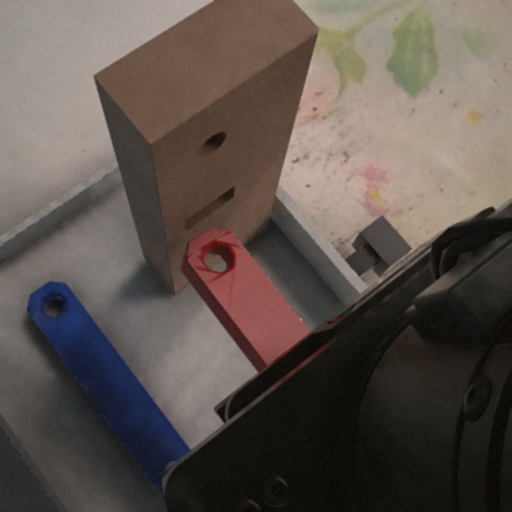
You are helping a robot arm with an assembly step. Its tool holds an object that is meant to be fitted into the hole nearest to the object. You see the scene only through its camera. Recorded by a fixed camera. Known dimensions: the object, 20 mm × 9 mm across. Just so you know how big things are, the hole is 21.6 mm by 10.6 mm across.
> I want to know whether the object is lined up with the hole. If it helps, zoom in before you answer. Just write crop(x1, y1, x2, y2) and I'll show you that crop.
crop(50, 150, 320, 420)
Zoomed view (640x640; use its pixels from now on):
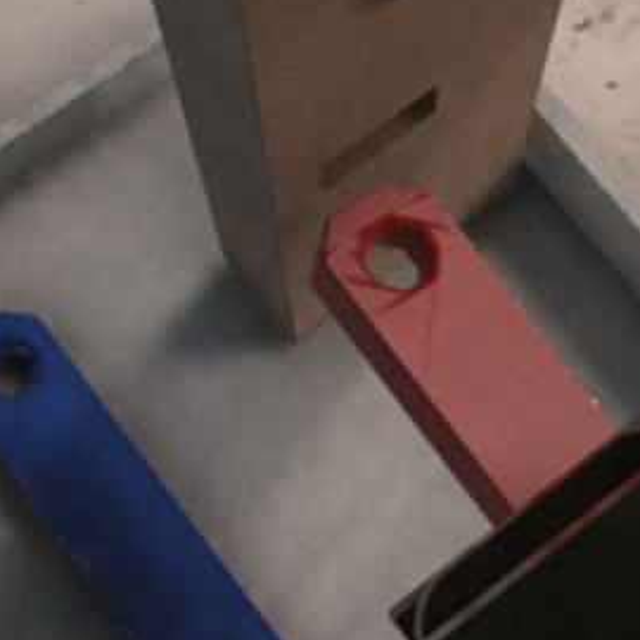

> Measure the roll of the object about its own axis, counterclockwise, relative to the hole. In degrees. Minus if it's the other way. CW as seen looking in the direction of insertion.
-15

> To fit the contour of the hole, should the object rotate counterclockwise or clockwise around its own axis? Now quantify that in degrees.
15° counterclockwise

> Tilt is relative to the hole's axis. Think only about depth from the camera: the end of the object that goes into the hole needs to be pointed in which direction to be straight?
Away from the camera

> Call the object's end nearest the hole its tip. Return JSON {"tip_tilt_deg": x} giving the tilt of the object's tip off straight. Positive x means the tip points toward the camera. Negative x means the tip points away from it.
{"tip_tilt_deg": 2}

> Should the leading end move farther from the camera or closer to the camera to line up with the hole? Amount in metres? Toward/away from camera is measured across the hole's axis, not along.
0.0050 m farther

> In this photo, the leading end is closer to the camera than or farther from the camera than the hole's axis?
Closer

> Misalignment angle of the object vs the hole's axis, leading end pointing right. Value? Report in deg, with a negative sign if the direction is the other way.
1

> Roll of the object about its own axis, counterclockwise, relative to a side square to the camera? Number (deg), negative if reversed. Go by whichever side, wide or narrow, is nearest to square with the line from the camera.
-26
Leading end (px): (350, 212)
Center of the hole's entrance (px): (379, 139)
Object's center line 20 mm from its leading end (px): (435, 322)
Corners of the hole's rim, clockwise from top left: (319, 168), (438, 83), (435, 111), (321, 194)
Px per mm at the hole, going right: 6.8
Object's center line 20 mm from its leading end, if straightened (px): (437, 319)
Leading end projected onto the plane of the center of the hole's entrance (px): (319, 175)
